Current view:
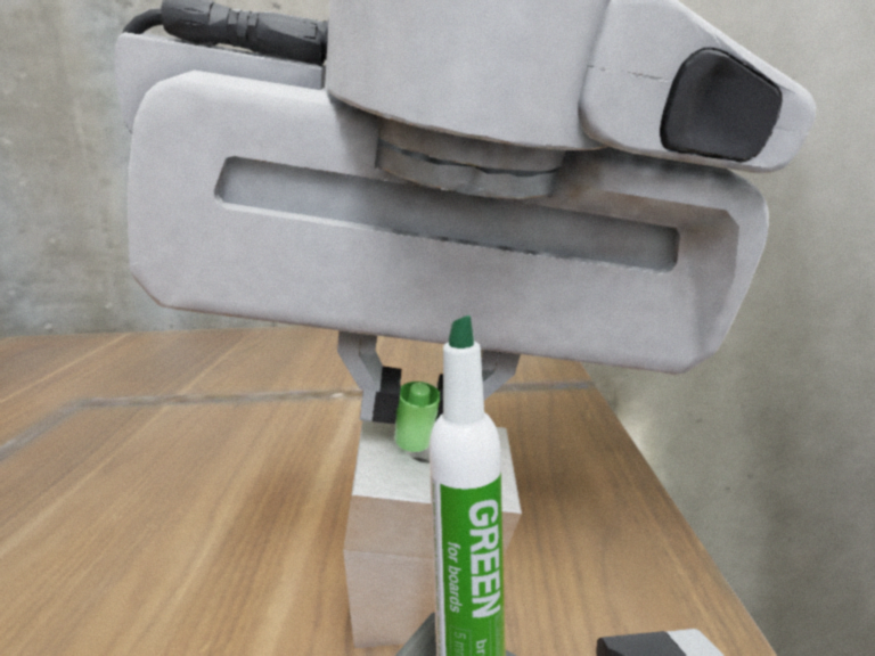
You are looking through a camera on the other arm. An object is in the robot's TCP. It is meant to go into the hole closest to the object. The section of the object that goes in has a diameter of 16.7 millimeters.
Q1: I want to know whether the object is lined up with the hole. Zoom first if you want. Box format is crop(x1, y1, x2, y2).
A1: crop(340, 370, 470, 500)
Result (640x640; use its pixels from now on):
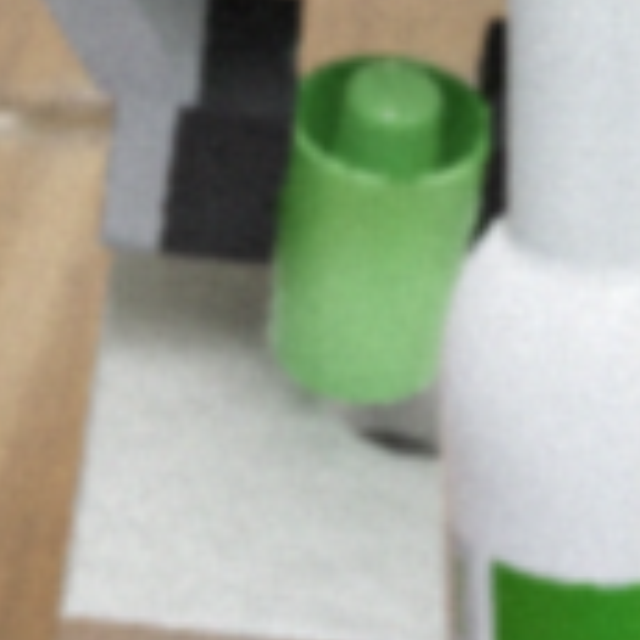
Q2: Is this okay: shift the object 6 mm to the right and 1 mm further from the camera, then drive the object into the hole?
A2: No. Tilt the object's rear end 3° to the right, pivoting on its leading end. Then make that move, and slide it straight in.
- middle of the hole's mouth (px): (417, 378)
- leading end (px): (359, 341)
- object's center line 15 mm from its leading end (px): (378, 204)
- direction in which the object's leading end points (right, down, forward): [-0.13, 0.85, 0.50]
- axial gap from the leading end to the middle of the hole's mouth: 4 mm
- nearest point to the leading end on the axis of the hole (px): (425, 346)
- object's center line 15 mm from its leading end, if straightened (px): (387, 209)
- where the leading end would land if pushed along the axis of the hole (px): (351, 372)
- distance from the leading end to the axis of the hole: 6 mm
